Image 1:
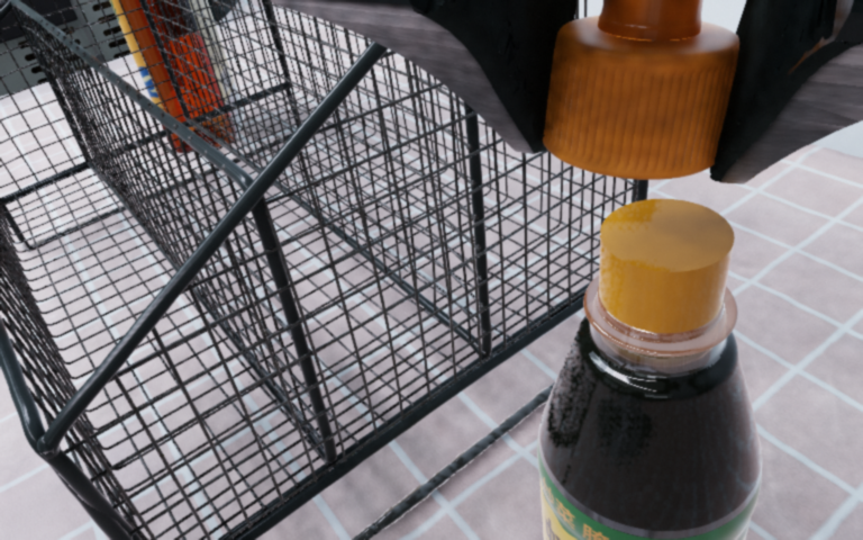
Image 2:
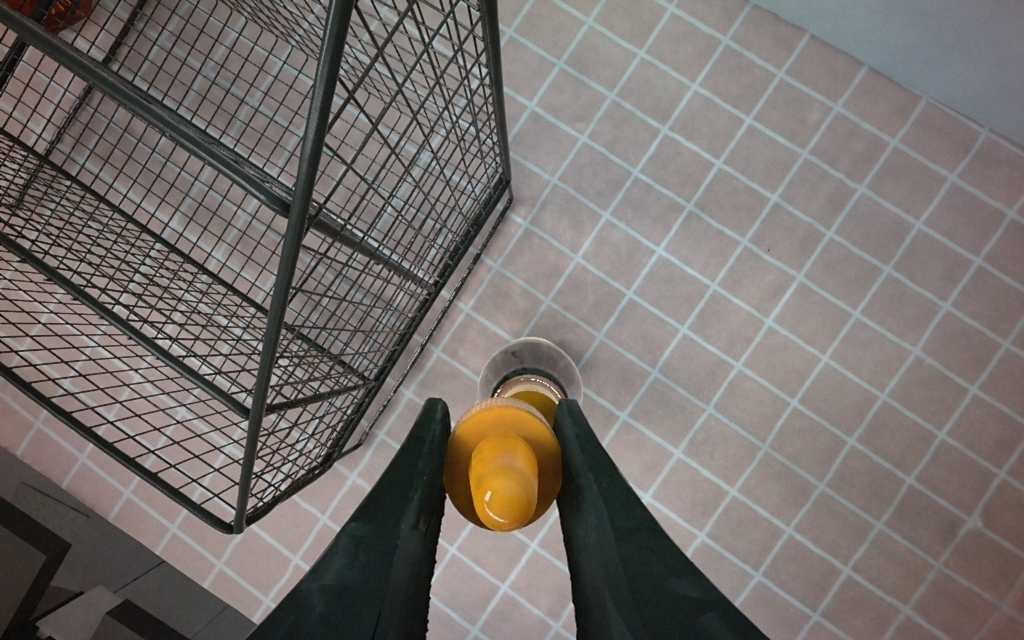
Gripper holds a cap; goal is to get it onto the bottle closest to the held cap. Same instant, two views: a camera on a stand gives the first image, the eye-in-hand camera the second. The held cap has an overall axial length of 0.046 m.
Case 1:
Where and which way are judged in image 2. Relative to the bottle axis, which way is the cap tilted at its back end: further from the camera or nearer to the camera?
nearer
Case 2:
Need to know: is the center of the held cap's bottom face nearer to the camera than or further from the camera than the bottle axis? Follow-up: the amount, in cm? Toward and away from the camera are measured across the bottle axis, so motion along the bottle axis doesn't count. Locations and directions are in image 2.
further, 0.30 cm
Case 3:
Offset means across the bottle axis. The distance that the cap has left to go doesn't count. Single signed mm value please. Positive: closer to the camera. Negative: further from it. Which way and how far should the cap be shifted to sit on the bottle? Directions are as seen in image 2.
3.0
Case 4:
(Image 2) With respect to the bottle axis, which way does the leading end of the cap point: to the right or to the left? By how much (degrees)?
left, 4°
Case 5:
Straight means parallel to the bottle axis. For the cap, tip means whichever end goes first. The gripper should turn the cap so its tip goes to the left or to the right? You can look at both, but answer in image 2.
So the tip goes to the right.
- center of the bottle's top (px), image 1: [665, 232]
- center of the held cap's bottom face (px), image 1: [628, 143]
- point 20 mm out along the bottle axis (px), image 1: [673, 142]
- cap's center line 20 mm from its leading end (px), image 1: [647, 30]
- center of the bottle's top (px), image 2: [528, 427]
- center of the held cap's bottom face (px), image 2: [501, 451]
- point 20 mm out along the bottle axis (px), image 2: [527, 445]
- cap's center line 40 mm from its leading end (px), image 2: [504, 495]
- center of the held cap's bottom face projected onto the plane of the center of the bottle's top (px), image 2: [506, 432]
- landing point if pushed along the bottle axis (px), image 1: [624, 234]
